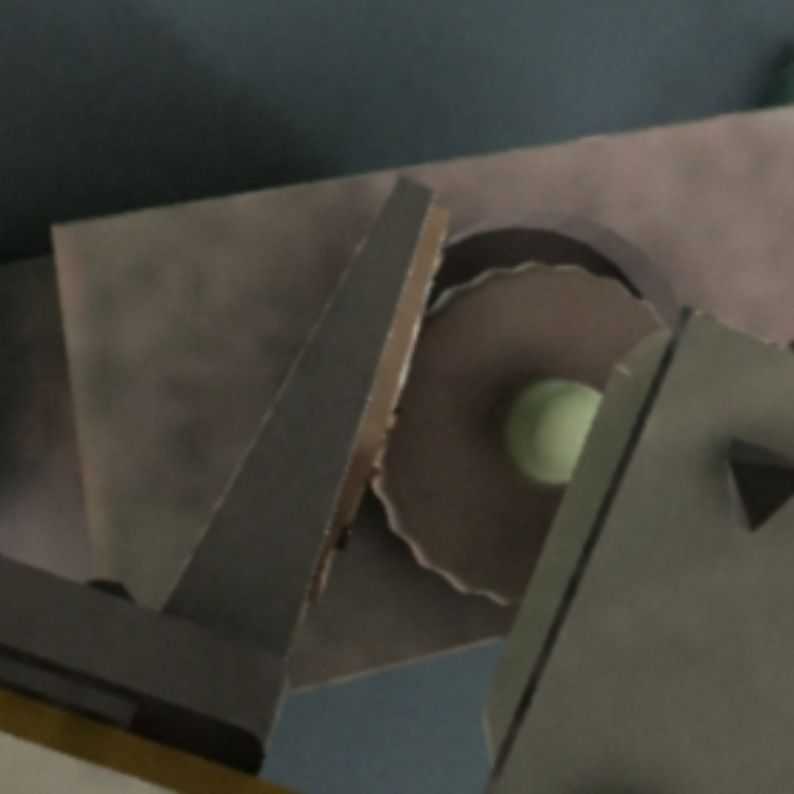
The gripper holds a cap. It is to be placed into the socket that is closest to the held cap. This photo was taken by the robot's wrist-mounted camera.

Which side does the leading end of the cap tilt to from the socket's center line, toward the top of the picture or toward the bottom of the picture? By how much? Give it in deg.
Up, 0.7°

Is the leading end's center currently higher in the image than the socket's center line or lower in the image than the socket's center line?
Lower

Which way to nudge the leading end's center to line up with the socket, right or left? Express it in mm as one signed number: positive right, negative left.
1.6

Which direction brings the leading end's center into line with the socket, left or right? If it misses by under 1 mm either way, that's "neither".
Right
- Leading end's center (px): (531,429)
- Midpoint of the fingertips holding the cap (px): (566,368)
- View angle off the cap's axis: 9.9°

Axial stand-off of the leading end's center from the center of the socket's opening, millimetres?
Hard to tell when looking along the axis: probably 0 to 20 mm. A look from the side would settle it.
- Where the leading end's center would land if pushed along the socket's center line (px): (524,429)
